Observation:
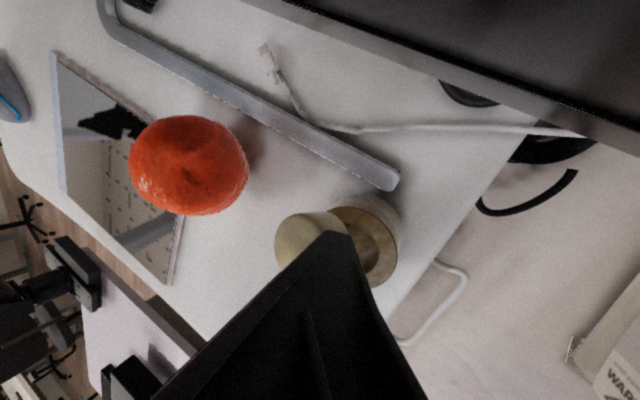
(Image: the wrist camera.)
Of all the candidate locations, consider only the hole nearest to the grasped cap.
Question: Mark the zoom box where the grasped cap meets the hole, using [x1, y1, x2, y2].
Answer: [230, 110, 420, 300]
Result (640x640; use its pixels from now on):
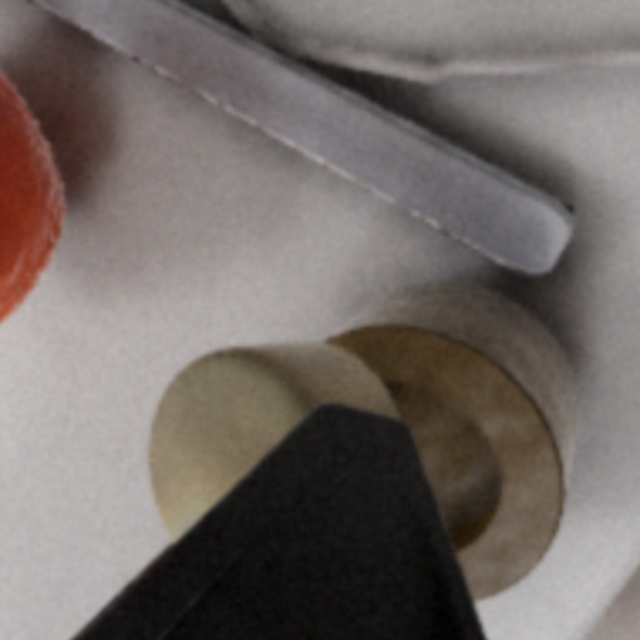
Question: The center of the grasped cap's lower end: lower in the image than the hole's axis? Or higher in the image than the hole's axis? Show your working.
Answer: Leading end at (310, 448), hole at (403, 471)
Gap along the axis ≈ 33.6 mm
Pushed straight in, it lands at (385, 368)
Its miss has a component of 99.9 px toward the top of the picture
Scale that way ≈ 5.12 px/mm
Offset = 99.9 / 5.12 = 19.5 mm
=> Higher
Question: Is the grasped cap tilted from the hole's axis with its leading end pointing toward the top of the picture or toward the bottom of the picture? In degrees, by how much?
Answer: Down, 12°
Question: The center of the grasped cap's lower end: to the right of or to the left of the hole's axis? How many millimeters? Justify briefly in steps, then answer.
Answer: Leading end at (310, 448), hole at (403, 471)
Gap along the axis ≈ 33.6 mm
Pushed straight in, it lands at (385, 368)
Its miss has a component of 22.0 px left
Scale that way ≈ 5.45 px/mm
Offset = 22.0 / 5.45 = 4.0 mm
=> Left, 4.0 mm
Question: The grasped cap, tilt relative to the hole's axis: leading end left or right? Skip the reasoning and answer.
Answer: Right
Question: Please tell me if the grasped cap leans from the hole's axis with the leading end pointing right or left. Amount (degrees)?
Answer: Right, 11°
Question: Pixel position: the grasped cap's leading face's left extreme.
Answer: (227, 425)
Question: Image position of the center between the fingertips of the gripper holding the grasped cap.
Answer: (286, 477)
